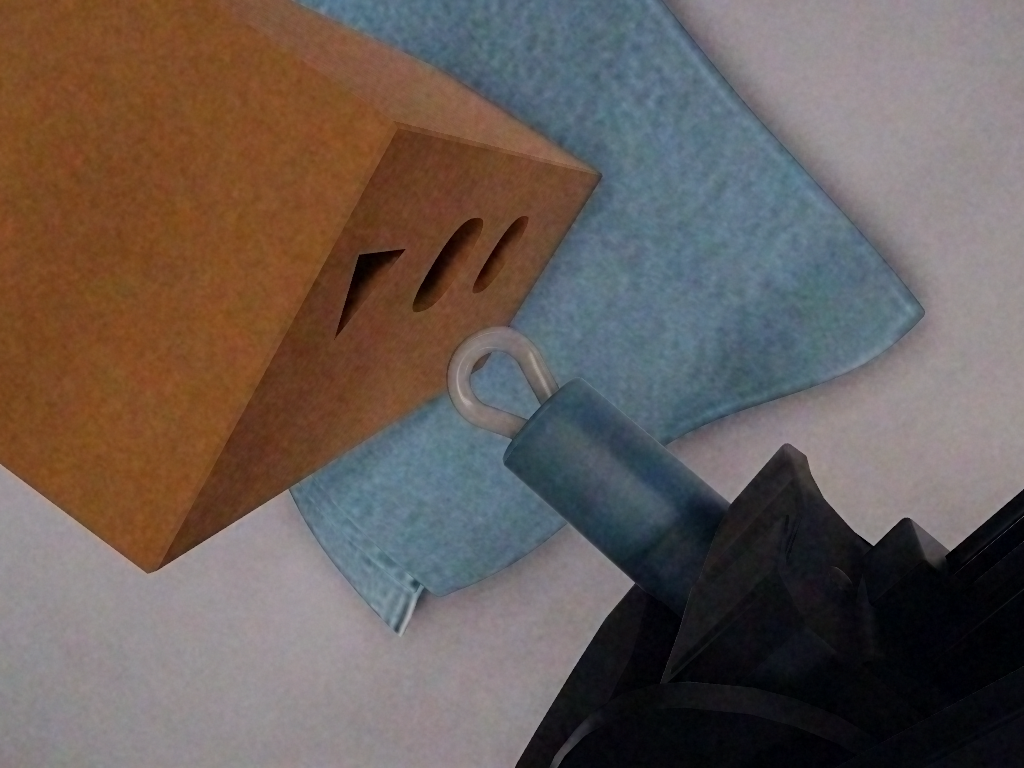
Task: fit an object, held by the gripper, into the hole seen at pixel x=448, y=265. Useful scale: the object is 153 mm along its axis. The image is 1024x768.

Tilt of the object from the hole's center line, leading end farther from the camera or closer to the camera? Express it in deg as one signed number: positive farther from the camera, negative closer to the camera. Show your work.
If it were straight, the object would be seen about 80° from end-on
It's seen about 81° from end-on
Its tail end leans 81 - 80 = 1° farther from the camera, so its leading end points closer to the camera
Answer: -1
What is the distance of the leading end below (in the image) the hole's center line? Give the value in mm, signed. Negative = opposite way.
8.0
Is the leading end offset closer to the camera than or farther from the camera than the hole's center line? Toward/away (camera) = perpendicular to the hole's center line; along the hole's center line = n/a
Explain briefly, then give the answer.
Leading end at (457, 345), hole at (448, 265)
Gap along the axis ≈ 10.7 mm
Pushed straight in, it lands at (385, 296)
Its miss has a component of 34.9 px closer to the camera
Scale that way ≈ 1.86 px/mm
Offset = 34.9 / 1.86 = 18.8 mm
Answer: closer
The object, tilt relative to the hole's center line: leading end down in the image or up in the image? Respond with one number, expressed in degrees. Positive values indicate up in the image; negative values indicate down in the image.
6
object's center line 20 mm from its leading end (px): (584, 455)
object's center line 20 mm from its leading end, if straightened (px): (595, 440)
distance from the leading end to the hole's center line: 20.4 mm
